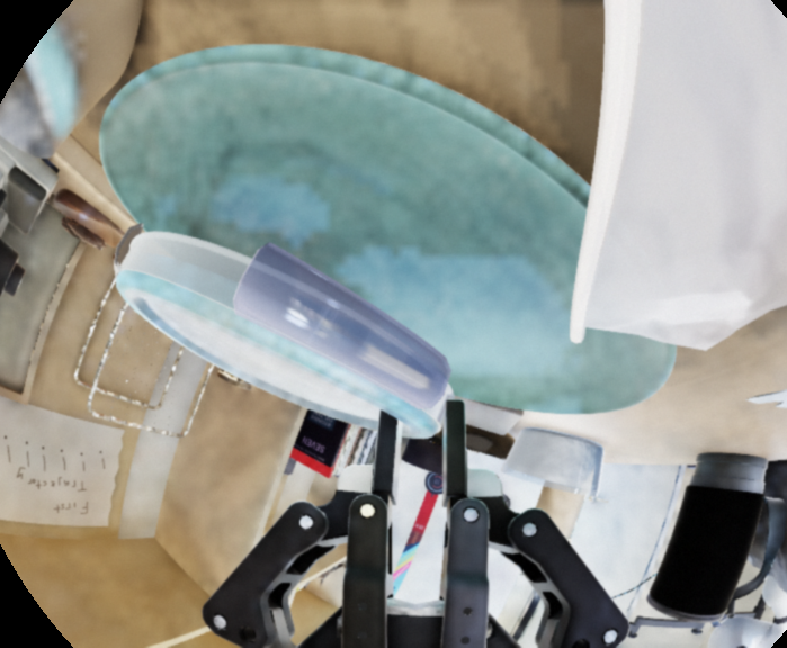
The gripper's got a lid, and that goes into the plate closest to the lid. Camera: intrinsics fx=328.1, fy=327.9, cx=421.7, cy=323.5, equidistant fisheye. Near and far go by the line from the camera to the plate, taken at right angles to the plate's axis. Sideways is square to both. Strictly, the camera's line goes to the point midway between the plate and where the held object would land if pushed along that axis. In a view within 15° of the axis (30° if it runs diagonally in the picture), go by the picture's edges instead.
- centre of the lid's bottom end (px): [282, 338]
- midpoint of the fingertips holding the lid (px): [422, 410]
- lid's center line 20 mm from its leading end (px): [265, 376]
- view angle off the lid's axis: 77°
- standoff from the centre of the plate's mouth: 19.8 mm
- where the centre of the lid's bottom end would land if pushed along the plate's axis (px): [299, 302]
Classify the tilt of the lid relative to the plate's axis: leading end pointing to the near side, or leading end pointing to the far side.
far side
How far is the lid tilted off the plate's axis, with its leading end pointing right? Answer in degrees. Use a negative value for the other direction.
-1
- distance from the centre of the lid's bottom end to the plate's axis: 29.0 mm
